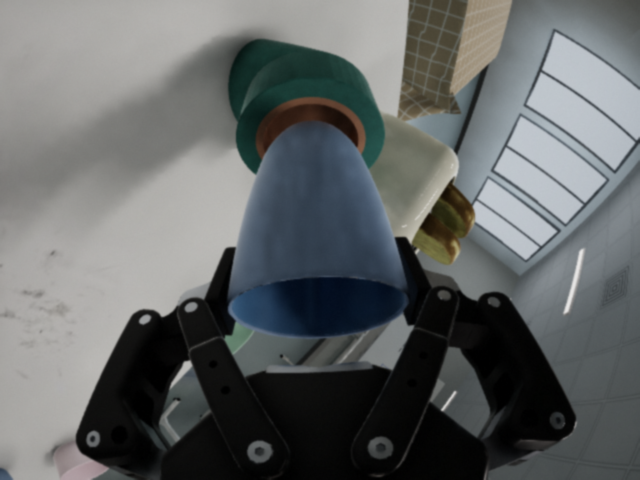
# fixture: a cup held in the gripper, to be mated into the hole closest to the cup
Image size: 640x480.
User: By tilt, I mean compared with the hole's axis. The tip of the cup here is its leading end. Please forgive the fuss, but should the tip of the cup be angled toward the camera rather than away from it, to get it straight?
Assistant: Yes

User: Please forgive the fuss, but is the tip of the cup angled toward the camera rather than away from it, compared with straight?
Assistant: No

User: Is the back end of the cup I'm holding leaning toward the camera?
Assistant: Yes.
